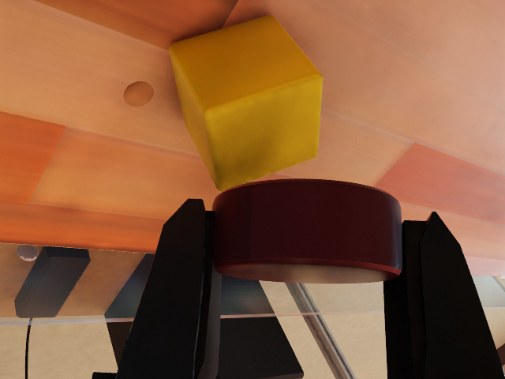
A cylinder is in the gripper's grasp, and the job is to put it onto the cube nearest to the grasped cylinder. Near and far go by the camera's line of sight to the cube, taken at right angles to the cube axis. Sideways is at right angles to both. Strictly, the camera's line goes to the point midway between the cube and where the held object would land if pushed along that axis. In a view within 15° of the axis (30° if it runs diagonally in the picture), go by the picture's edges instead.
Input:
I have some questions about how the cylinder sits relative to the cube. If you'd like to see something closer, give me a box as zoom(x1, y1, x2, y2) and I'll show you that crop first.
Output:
zoom(160, 30, 470, 340)
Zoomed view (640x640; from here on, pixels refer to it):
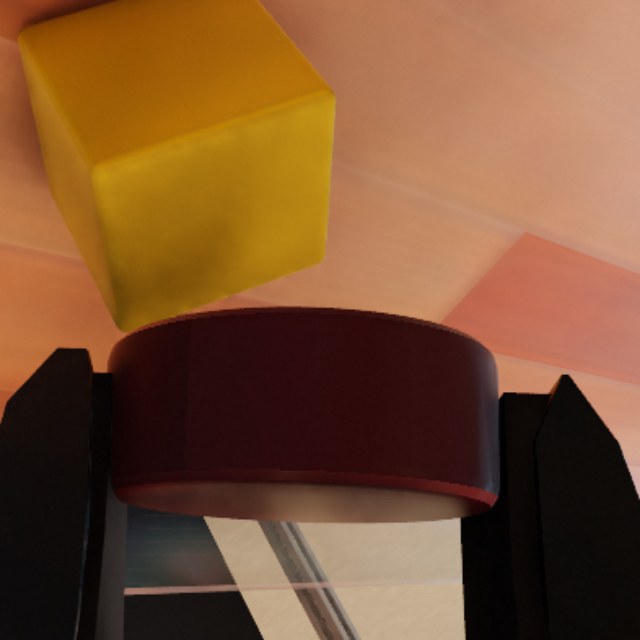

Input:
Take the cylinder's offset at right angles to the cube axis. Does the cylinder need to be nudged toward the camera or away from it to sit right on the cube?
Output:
Toward it

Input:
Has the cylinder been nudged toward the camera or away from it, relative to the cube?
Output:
Away from it

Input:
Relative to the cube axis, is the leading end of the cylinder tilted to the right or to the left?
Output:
Right

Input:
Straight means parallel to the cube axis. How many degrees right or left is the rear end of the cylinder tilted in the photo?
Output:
32° left.

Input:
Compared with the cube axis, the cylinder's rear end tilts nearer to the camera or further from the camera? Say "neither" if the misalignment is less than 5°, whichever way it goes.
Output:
Further

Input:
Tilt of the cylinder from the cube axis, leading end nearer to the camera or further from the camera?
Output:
Nearer
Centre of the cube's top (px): [223, 223]
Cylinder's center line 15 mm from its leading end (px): [296, 491]
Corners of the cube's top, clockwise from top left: [93, 170], [339, 91], [326, 265], [121, 338]
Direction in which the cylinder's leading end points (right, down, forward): [0.04, -0.96, 0.26]
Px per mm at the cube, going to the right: 8.3
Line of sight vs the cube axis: 50°

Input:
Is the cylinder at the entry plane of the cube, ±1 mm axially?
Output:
No
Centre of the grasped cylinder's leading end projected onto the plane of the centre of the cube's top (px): [225, 237]
